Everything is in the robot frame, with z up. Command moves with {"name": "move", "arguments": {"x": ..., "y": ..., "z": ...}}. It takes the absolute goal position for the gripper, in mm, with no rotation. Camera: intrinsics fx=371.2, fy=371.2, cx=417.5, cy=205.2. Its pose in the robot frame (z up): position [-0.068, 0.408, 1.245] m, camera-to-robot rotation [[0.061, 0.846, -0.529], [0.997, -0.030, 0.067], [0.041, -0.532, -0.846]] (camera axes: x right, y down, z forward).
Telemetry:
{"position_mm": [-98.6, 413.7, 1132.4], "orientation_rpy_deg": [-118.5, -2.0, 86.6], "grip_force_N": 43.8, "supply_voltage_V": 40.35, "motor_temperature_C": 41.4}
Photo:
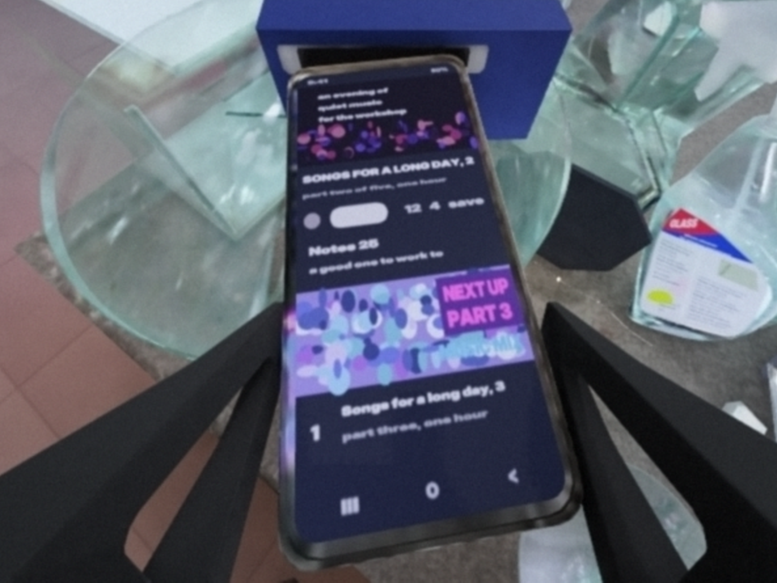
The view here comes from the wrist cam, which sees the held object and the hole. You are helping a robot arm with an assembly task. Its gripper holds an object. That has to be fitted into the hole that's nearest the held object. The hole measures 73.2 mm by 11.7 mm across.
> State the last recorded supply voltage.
40.35 V
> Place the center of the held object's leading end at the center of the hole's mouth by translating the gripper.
{"name": "move", "arguments": {"x": -104.6, "y": 417.0, "z": 1132.9}}
